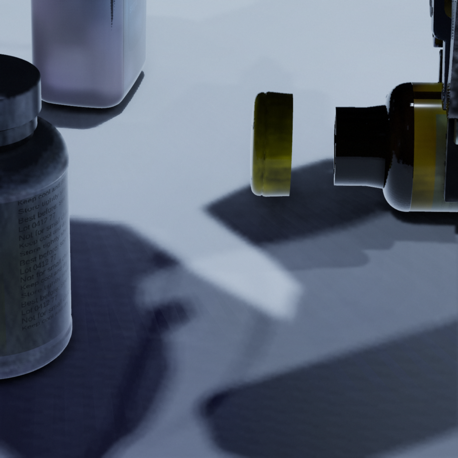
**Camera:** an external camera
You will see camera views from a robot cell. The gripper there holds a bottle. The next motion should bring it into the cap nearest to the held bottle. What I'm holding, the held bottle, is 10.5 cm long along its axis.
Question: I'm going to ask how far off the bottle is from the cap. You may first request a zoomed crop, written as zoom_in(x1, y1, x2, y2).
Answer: zoom_in(220, 10, 430, 220)
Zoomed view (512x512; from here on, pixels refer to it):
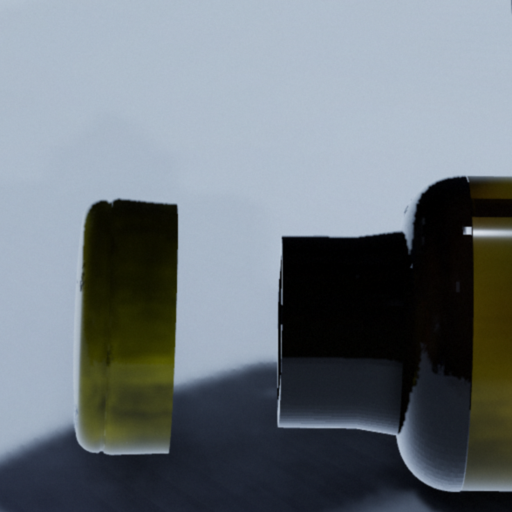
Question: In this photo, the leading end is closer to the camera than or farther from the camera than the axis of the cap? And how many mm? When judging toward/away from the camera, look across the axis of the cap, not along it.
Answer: Can't tell exactly from this view: somewhere between 10.0 mm closer and 15.0 mm farther. A closer look or another angle would help.
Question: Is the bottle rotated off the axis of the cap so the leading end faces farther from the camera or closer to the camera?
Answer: Farther
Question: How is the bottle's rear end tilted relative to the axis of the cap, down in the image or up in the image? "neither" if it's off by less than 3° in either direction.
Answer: neither
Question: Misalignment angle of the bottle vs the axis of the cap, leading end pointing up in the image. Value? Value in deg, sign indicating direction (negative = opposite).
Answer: -1
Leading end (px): [279, 331]
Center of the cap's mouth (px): [172, 328]
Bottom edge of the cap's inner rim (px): [168, 445]
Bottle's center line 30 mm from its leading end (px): [469, 333]
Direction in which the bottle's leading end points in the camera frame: [-1.00, -0.02, 0.04]
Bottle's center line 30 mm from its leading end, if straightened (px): [468, 337]
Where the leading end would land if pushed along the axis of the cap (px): [172, 327]
